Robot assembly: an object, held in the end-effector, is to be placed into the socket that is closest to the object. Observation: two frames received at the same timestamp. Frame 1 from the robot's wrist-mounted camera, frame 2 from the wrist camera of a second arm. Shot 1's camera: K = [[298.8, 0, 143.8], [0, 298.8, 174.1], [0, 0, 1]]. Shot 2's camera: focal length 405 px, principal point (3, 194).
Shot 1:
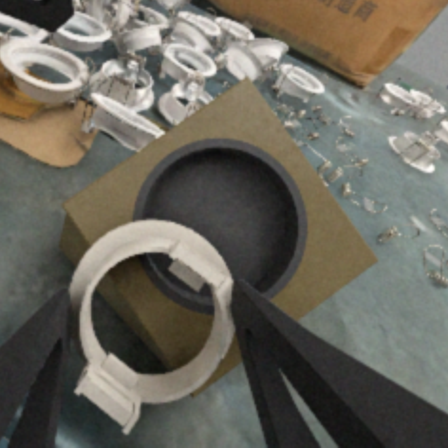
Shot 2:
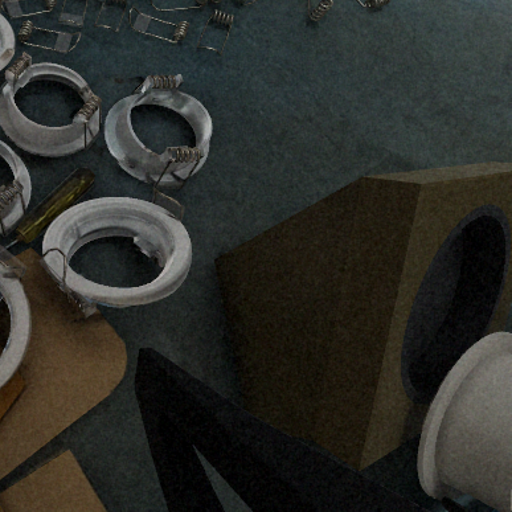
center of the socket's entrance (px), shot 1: (220, 225)
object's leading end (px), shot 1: (152, 304)
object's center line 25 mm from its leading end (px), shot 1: (154, 331)
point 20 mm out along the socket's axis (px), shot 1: (237, 233)
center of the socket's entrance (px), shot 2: (459, 307)
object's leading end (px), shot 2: (470, 414)
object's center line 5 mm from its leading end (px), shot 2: (491, 424)
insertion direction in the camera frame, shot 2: [-0.41, -0.19, 0.89]
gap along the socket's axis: 6.6 mm
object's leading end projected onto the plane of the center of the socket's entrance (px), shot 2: (443, 402)
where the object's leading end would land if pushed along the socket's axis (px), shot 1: (151, 298)
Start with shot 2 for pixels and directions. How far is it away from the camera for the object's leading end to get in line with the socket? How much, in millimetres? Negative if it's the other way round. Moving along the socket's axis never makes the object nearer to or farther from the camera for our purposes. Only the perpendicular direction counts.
-22.0
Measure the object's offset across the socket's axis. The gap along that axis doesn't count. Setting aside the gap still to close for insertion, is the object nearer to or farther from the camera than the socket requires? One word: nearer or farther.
farther
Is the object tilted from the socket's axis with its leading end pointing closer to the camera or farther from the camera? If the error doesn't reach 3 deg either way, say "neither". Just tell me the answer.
farther
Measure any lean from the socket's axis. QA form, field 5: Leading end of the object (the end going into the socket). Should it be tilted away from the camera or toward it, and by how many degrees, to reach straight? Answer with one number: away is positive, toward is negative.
-5°
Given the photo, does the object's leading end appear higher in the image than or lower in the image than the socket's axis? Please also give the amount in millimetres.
lower, 32.5 mm
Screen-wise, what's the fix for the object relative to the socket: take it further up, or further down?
Take it further up on the screen.
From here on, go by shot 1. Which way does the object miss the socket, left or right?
left
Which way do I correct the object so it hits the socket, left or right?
right
